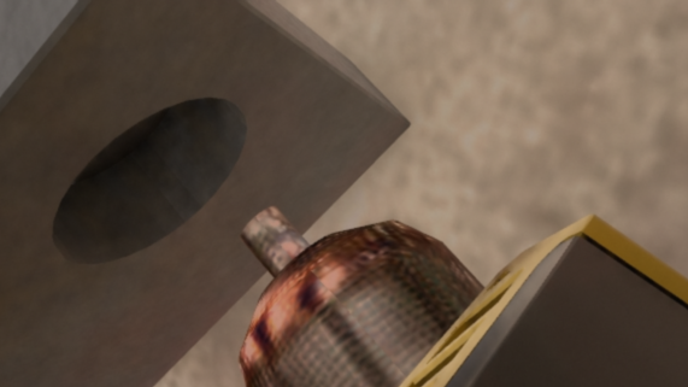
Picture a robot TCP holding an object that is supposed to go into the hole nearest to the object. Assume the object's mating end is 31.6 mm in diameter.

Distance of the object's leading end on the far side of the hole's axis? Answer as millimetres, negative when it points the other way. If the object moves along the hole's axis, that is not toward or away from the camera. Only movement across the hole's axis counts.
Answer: -0.1
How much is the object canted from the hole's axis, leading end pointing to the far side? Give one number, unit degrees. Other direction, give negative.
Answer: -4
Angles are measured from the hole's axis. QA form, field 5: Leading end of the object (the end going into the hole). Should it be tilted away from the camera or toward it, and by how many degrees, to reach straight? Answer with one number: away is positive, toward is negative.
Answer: 4°
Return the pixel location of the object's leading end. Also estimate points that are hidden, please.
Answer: [258, 222]
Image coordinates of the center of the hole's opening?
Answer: [155, 185]
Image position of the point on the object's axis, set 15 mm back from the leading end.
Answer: [326, 301]
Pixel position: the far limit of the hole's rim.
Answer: [188, 219]
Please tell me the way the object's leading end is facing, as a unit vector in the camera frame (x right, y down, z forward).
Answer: [-0.64, -0.74, 0.20]
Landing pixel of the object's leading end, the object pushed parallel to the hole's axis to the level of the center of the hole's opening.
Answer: [197, 150]
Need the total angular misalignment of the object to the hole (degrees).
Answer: 4
